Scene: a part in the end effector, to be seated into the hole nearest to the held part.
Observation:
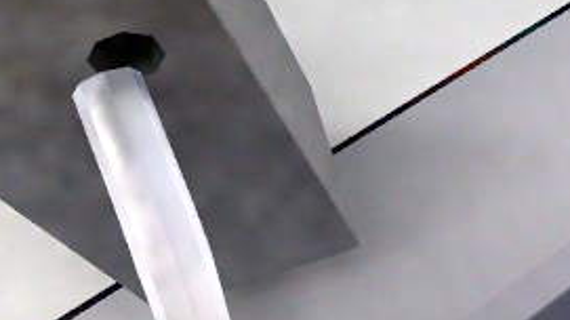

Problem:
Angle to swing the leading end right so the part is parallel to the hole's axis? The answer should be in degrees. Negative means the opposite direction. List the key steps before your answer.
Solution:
Leading end at (106, 83)
20 mm back along its center line: (164, 243)
If it were straight, that would be at (129, 235)
The difference has a component of 33.9 px right
At about 9.3 px/mm, that's 33.9 / 9.3 = 3.6 mm
Its back end leans asin(3.6 / 20) = 10° that way, so its leading end points left
Answer: +10

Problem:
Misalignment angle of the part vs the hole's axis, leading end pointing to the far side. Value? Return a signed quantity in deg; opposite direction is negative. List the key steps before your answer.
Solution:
If it were straight, the part would be seen about 53° from end-on
It's seen about 70° from end-on
Its back end leans 70 - 53 = 17° to the far side, so its leading end points to the near side
Answer: -17
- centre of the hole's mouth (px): (126, 57)
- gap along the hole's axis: 3.4 mm
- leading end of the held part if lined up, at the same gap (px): (130, 79)
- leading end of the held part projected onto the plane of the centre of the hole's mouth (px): (103, 61)
